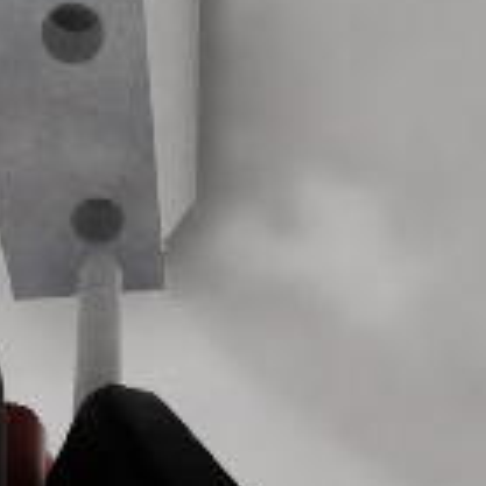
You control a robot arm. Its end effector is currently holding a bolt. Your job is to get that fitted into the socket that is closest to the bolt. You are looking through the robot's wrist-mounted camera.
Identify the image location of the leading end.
x=101, y=256
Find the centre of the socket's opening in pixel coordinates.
x=97, y=220
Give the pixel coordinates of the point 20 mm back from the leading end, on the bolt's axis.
x=98, y=359
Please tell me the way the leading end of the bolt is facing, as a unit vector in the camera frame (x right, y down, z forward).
[0.02, -0.77, 0.64]
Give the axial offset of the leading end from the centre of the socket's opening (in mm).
11.9 mm
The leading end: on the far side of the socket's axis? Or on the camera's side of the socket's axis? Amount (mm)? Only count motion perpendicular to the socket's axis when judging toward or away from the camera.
Camera's side, 2.0 mm
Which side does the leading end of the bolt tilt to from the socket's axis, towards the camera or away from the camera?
Towards
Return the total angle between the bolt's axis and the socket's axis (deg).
5°
